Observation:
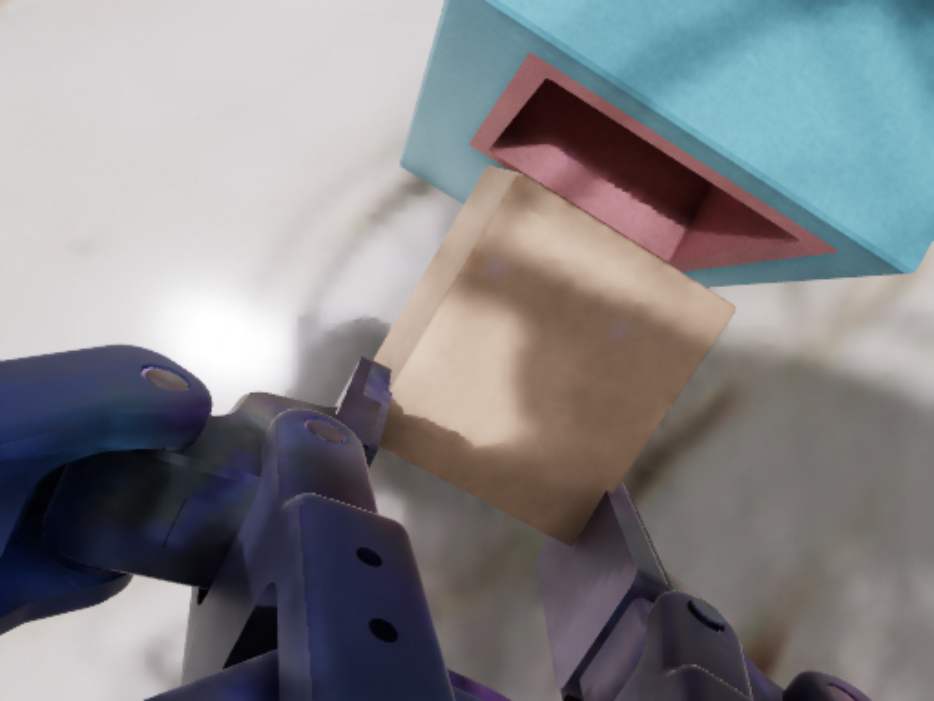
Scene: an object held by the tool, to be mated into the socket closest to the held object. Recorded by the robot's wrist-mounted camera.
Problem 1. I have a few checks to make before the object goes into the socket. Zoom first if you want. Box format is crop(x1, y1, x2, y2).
crop(360, 0, 920, 560)
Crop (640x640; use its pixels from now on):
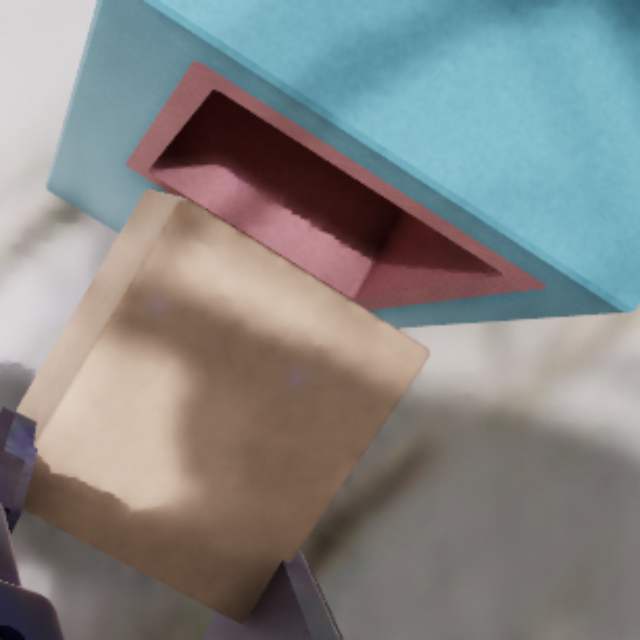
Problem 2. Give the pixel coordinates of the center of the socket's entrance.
[297, 215]
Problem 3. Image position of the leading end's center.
[272, 258]
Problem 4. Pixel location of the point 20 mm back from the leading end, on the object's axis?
[205, 364]
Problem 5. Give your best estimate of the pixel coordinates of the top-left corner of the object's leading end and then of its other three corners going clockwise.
[146, 186], [183, 195], [435, 352], [332, 301]
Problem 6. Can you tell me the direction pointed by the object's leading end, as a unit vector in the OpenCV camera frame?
[0.51, -0.84, -0.18]
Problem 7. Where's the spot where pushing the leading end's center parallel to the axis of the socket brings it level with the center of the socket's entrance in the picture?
[287, 231]
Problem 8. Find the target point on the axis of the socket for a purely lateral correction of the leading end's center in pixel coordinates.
[281, 244]
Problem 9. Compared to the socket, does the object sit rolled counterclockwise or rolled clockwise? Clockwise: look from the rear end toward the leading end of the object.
Clockwise
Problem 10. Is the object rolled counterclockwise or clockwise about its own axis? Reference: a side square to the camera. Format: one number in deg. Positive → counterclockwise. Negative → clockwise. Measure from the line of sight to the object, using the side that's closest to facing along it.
-14
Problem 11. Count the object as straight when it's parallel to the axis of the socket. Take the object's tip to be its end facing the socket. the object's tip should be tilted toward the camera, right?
no
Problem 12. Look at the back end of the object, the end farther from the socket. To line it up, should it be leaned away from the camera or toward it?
Toward it
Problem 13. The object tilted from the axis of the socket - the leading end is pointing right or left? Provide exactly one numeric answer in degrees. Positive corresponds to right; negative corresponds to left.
2
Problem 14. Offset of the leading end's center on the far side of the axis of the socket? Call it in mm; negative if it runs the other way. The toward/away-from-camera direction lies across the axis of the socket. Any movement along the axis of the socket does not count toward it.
10.5
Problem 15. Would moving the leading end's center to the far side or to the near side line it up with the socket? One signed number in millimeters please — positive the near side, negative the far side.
10.5
